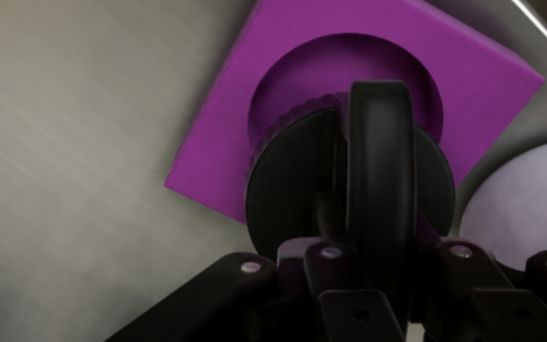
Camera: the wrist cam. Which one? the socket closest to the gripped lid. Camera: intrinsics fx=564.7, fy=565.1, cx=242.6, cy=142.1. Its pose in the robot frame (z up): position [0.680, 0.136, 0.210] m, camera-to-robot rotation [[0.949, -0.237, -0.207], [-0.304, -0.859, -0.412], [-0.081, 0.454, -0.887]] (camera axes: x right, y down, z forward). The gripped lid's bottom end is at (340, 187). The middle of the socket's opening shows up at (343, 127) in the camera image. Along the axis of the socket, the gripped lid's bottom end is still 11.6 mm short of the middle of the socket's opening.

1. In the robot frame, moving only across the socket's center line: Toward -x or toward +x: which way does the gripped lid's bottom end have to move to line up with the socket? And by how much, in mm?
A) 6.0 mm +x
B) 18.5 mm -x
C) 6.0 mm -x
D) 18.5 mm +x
A
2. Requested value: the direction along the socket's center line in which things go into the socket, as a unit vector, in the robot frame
[0.00, 0.00, -1.00]
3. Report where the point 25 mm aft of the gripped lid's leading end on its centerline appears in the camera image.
(352, 212)
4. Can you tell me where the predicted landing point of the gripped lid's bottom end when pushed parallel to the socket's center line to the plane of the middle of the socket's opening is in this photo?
(338, 171)
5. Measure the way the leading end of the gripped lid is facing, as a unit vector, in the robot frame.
[-0.13, -0.20, -0.97]
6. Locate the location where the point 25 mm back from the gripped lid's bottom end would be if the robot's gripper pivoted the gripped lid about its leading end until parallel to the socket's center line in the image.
(346, 228)
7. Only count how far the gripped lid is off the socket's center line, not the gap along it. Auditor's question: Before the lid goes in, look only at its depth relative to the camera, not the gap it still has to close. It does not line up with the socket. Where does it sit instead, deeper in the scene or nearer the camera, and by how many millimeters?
Deeper in the scene, 17.9 mm
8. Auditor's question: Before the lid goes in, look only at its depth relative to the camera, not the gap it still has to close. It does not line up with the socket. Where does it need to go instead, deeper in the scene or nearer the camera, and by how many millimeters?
Nearer the camera, 17.9 mm
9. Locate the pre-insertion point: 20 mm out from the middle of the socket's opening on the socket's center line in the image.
(348, 153)
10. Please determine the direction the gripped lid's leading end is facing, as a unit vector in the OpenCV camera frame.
[0.01, -0.24, 0.97]
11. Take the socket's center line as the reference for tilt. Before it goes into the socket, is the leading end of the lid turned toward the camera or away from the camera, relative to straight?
away
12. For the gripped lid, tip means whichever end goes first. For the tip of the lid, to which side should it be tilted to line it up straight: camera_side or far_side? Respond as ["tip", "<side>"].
["tip", "camera_side"]
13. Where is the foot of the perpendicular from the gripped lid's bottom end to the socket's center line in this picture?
(346, 142)
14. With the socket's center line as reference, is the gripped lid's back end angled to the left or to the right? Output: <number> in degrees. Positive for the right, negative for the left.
+6
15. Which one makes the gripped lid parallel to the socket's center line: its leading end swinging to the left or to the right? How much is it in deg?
6 degrees right
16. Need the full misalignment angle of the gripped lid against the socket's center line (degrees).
14
